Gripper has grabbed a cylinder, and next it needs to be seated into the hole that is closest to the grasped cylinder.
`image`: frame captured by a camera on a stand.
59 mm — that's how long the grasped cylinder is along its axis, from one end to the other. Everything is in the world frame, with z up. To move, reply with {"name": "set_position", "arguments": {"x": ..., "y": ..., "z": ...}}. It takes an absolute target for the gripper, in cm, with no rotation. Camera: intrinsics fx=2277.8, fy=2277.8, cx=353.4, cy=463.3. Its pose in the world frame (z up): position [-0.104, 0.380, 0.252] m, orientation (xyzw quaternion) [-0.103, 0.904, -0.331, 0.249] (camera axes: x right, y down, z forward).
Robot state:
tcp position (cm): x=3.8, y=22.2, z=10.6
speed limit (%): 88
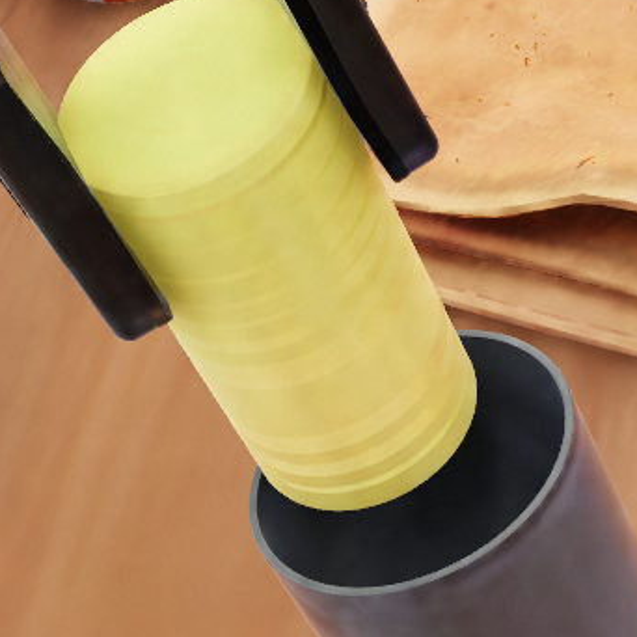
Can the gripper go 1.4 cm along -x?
{"name": "set_position", "arguments": {"x": 2.4, "y": 22.2, "z": 10.6}}

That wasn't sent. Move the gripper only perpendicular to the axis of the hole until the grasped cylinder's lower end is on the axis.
{"name": "set_position", "arguments": {"x": 3.3, "y": 22.5, "z": 10.6}}
